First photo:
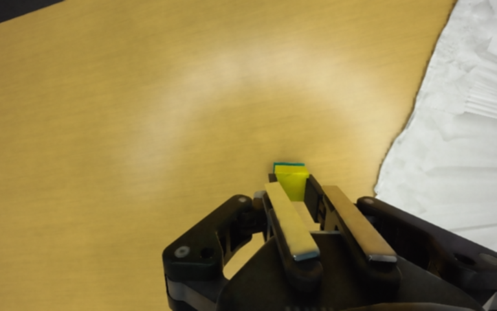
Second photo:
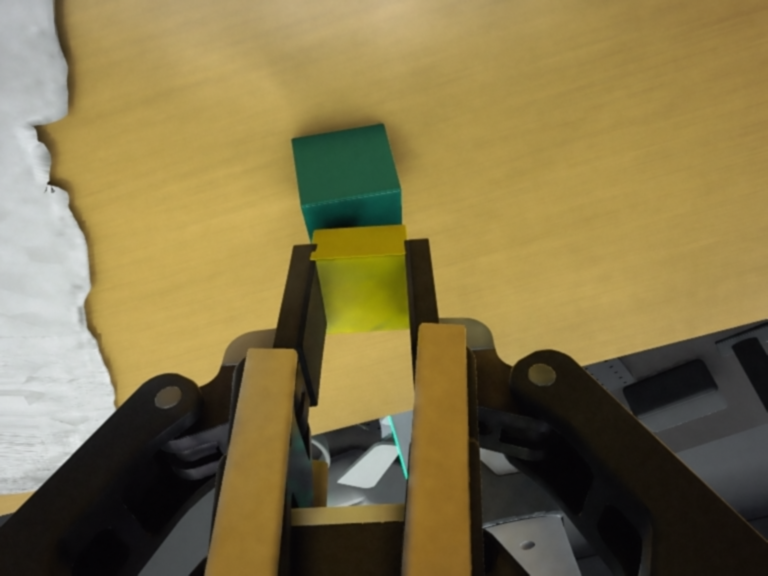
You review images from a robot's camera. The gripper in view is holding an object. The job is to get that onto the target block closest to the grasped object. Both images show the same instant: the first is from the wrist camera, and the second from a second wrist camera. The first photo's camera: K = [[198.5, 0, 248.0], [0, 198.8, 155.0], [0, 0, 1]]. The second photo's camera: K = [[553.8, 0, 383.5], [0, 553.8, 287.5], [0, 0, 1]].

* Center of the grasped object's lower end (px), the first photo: (288, 179)
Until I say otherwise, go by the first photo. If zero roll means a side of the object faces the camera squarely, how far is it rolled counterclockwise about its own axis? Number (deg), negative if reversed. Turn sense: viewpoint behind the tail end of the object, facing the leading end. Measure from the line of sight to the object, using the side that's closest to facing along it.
-20
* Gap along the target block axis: 14 mm
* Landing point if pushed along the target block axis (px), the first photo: (288, 177)
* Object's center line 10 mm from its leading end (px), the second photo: (363, 285)
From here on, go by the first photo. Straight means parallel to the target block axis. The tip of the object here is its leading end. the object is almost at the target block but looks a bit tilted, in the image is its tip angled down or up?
its tip is angled up.
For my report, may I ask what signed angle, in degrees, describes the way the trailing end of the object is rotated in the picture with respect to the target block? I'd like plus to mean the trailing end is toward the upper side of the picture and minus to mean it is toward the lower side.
-23°
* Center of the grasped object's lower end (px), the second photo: (363, 264)
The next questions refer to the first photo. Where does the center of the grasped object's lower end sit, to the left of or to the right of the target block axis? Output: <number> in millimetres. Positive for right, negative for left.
0
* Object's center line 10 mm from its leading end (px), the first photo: (290, 184)
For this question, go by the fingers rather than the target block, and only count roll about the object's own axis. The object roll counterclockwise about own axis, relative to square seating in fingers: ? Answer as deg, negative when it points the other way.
-1
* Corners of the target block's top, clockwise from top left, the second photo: (299, 206), (402, 188), (403, 244), (314, 260)
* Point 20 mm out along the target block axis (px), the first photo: (289, 179)
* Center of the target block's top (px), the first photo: (288, 177)
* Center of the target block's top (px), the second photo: (355, 226)
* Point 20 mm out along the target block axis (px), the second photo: (366, 282)
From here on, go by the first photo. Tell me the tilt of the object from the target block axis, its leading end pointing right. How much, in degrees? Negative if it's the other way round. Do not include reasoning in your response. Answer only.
-7
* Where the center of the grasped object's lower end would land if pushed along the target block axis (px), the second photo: (355, 226)
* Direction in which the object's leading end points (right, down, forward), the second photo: [-0.02, -0.61, 0.79]
